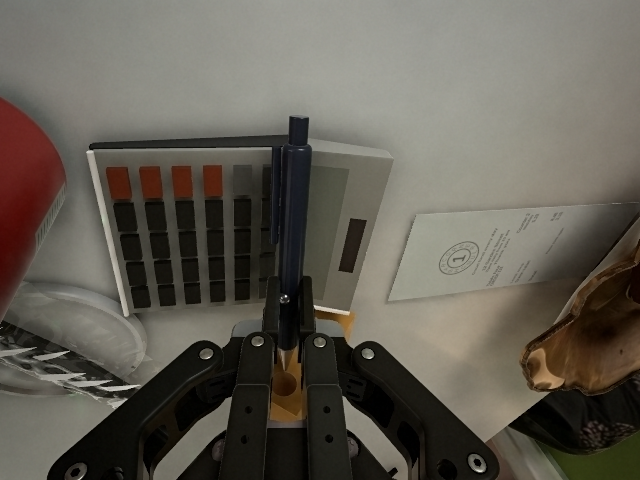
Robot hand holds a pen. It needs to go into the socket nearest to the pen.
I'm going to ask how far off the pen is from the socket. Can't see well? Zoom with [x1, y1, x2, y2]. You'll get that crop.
[230, 300, 360, 430]
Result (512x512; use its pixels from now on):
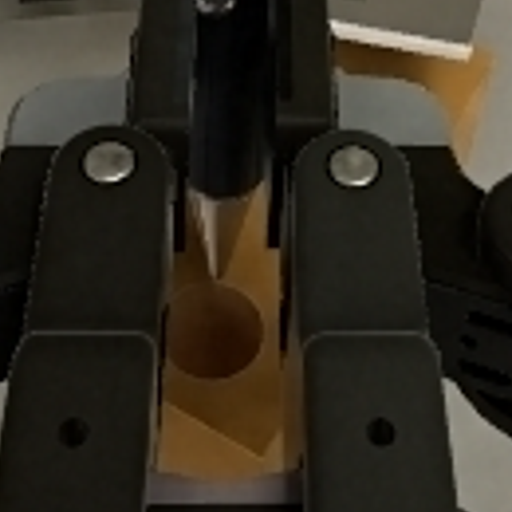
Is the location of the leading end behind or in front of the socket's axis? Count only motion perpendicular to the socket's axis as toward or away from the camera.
Behind
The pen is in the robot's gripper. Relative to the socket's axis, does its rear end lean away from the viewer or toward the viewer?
Away
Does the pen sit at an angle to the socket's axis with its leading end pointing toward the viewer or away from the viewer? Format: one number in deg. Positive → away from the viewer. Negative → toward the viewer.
-11
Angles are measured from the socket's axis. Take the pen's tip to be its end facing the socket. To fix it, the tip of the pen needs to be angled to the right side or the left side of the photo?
It needs to be angled to the left side.
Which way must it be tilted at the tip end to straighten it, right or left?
left
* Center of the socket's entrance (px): (212, 330)
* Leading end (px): (217, 275)
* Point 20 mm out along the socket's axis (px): (220, 248)
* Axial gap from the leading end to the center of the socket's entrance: 1 mm
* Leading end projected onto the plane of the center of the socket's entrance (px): (217, 279)
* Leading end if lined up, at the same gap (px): (212, 326)
